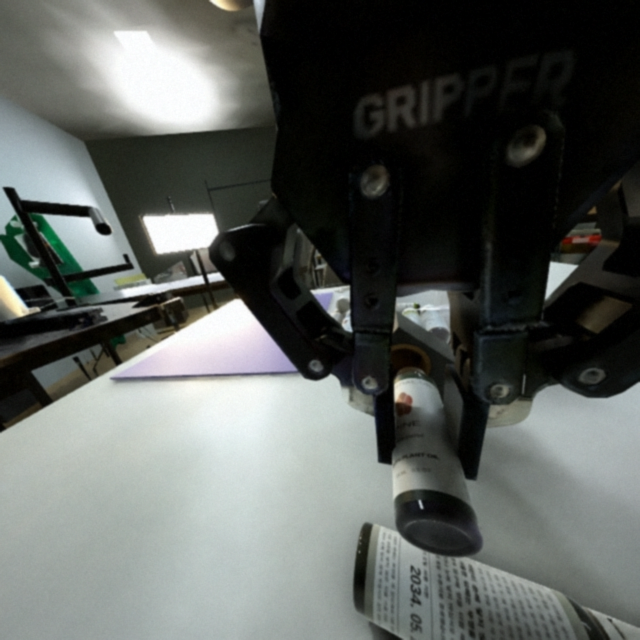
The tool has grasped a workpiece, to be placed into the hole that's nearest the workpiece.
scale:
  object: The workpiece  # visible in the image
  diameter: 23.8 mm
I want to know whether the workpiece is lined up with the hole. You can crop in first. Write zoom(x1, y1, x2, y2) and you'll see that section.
zoom(270, 270, 580, 580)
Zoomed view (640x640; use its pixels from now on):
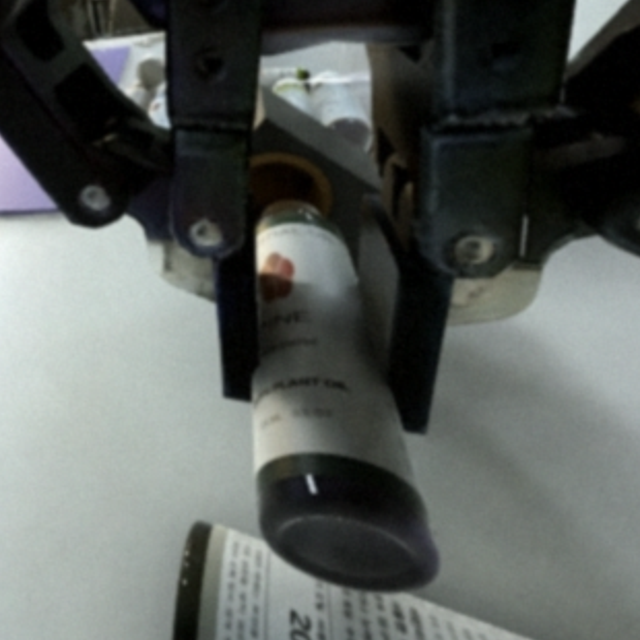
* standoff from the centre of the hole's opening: 7.6 mm
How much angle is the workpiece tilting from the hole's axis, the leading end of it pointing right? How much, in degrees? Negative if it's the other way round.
1
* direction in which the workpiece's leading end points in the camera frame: [0.26, -0.44, 0.86]
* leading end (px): [290, 222]
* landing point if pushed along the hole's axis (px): [287, 206]
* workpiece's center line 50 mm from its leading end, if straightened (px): [323, 397]
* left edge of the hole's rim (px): [233, 201]
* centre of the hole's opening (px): [275, 198]
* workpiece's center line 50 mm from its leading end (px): [321, 408]
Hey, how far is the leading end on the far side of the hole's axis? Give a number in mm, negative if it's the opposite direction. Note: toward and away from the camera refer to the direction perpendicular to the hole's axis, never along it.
3.3
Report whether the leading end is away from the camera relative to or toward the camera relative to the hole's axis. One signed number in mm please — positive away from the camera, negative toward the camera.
3.3
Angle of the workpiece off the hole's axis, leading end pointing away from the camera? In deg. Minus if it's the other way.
-4
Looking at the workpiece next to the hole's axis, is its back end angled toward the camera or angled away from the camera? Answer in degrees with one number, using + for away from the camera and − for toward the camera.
4
